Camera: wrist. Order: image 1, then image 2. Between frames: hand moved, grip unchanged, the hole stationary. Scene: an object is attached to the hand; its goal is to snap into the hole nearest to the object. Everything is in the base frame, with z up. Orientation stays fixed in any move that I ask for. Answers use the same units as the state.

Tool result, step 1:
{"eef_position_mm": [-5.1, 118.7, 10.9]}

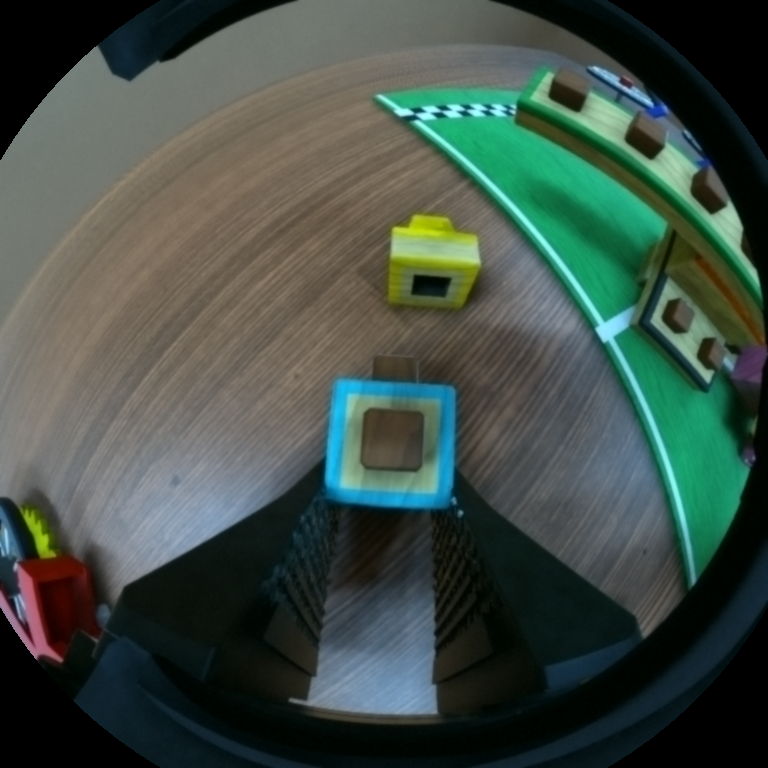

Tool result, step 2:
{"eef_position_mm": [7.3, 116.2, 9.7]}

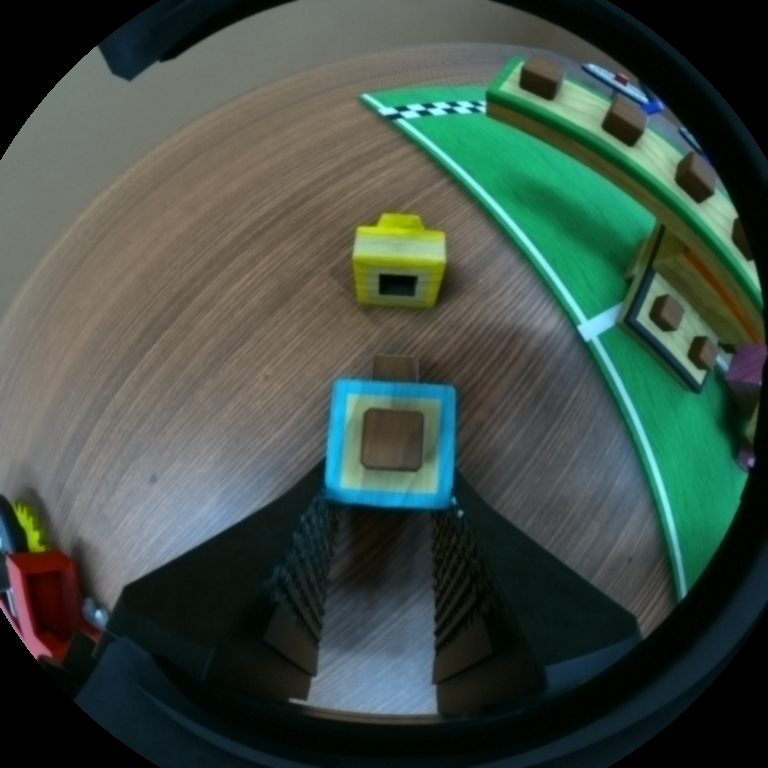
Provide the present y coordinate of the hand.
116.2

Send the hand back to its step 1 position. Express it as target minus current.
[-12.4, 2.5, 1.2]
